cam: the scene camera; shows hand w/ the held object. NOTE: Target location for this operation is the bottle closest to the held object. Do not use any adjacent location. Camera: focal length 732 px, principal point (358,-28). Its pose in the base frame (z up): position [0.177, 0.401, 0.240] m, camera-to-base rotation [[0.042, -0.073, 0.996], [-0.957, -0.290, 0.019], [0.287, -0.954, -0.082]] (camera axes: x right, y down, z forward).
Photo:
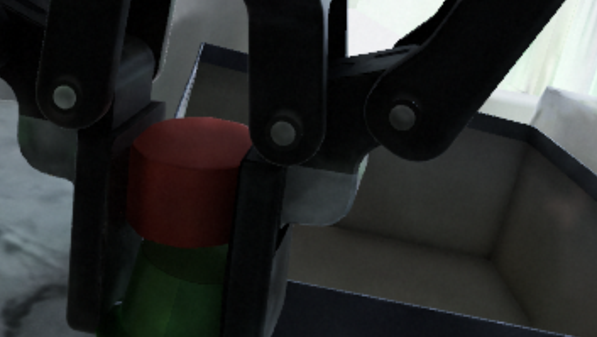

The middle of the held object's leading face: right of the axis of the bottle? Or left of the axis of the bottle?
Left

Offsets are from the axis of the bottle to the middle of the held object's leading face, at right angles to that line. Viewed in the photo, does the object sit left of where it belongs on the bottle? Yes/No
Yes

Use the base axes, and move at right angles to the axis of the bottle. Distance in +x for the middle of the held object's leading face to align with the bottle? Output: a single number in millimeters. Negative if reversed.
-4

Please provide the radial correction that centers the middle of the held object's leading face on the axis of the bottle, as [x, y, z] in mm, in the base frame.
[-4.2, -3.3, 0.0]

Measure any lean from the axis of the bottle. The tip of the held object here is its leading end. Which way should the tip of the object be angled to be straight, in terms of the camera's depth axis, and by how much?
Toward the camera, 4°

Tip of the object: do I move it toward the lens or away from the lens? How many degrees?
Toward the lens, 4°

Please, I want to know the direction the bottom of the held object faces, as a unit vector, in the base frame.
[0.10, -0.17, -0.98]

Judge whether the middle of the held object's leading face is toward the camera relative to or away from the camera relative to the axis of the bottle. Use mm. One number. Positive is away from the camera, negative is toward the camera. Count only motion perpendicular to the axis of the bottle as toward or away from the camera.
5

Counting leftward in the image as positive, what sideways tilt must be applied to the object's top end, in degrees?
-10°

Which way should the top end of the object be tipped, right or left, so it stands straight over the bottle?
It should be tipped right.

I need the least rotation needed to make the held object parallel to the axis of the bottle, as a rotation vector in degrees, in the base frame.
[10, 6, 0]

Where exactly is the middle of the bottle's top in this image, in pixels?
(198,251)

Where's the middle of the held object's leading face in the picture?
(193,214)

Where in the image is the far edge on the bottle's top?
(206,225)

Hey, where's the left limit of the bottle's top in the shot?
(141,237)

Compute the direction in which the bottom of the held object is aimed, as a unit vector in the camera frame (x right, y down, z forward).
[-0.11, 0.98, 0.18]

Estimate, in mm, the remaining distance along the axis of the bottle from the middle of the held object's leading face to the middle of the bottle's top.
4 mm

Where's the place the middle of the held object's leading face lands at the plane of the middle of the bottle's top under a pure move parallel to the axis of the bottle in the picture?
(187,235)

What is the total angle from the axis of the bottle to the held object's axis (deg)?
11°
